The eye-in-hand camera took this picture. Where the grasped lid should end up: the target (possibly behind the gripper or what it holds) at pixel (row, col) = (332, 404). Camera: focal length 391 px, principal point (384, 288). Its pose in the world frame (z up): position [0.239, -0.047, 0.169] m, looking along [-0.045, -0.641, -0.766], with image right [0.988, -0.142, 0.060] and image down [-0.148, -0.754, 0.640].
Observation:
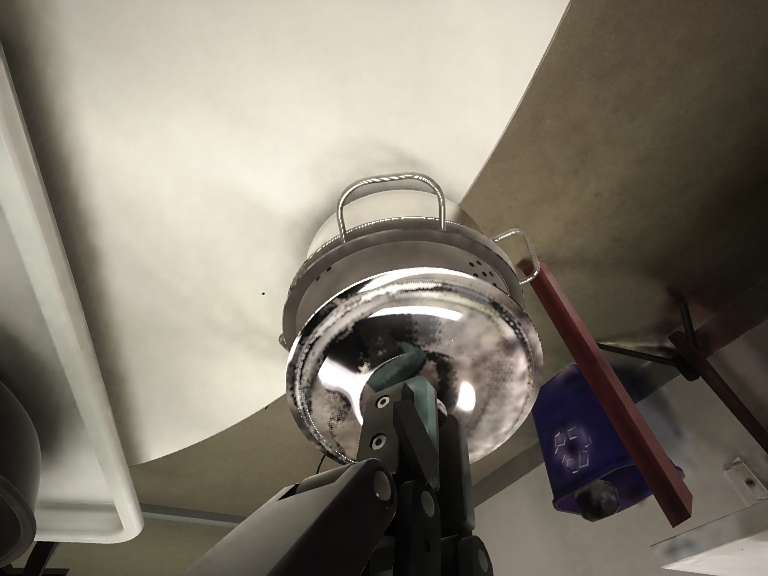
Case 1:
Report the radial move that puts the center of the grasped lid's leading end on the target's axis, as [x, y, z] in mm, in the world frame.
[-1.4, 4.7, 0.0]

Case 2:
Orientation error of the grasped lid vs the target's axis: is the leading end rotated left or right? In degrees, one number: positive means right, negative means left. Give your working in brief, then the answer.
Leading end at (415, 385)
10 mm back along its center line: (419, 403)
If it were straight, that would be at (419, 408)
The difference has a component of 1.1 px right
At about 2.79 px/mm, that's 1.1 / 2.79 = 0.4 mm
Its rear end leans asin(0.4 / 10) = 2° that way, so its leading end points left
=> -2

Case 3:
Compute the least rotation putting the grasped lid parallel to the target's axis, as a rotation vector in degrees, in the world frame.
[15, -2, 0]

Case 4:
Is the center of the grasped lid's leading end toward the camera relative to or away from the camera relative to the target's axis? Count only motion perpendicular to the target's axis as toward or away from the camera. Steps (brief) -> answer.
Leading end at (415, 385), target at (404, 332)
Gap along the axis ≈ 23.6 mm
Pushed straight on, it lands at (408, 339)
Its miss has a component of 7.6 px away from the camera
Scale that way ≈ 1.62 px/mm
Offset = 7.6 / 1.62 = 4.7 mm
=> Away

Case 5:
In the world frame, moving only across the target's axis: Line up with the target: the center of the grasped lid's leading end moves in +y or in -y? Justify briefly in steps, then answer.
Move right ≈ -1.4 mm, along [1.00, -0.01, 0.00]
Move away from the camera ≈ -4.7 mm, along [-0.01, -1.00, 0.00]
y: -1.4 × -0.01 + -4.7 × -1.0 = 4.7 mm
=> +y

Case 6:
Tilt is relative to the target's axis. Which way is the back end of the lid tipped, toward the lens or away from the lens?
Toward the lens

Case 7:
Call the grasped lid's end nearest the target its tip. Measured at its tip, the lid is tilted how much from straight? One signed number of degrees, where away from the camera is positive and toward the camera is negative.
+15°

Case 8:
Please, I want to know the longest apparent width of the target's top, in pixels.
245 px

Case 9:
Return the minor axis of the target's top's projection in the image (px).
171 px

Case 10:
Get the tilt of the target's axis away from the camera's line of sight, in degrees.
47°

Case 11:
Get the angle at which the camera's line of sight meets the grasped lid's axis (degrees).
40°
